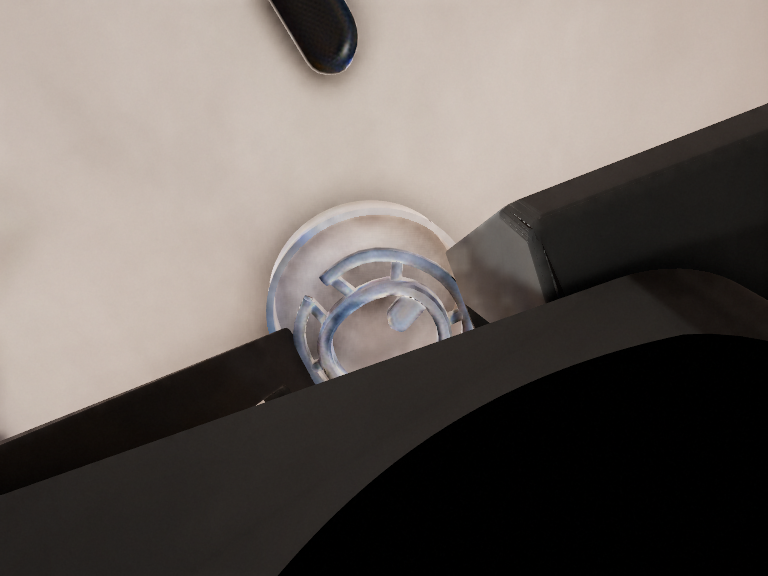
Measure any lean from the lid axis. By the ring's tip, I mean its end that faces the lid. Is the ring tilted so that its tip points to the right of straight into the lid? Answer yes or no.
yes
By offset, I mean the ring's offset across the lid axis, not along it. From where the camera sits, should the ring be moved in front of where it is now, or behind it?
in front
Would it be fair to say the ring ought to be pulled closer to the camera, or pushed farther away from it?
pulled
